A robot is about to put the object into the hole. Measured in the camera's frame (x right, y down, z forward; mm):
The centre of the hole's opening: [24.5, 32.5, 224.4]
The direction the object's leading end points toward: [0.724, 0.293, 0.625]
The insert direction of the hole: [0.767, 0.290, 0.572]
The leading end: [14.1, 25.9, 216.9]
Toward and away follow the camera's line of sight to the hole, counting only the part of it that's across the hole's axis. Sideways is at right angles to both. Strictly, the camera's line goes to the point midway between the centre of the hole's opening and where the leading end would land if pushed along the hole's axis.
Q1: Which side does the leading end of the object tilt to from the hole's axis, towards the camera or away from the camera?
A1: away
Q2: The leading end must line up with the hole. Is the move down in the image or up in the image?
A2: down
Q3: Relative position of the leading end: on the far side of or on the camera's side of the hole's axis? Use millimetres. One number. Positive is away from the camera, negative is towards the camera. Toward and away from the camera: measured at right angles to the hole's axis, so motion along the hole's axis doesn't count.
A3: 0.4
